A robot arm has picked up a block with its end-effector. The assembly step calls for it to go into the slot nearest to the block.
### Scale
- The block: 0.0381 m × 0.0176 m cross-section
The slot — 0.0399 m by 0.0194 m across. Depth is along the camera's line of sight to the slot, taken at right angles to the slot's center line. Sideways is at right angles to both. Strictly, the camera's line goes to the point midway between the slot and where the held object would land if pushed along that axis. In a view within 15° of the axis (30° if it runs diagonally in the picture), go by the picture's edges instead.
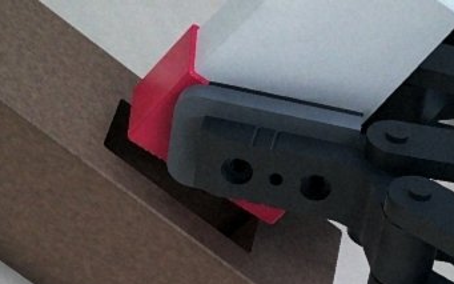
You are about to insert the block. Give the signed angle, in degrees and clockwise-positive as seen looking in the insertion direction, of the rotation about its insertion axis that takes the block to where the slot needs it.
+9°
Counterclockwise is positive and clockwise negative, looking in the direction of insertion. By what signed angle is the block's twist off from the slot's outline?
+9°
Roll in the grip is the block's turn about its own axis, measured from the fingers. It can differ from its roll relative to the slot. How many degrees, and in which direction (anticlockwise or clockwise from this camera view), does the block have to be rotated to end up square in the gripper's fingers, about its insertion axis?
9°, clockwise
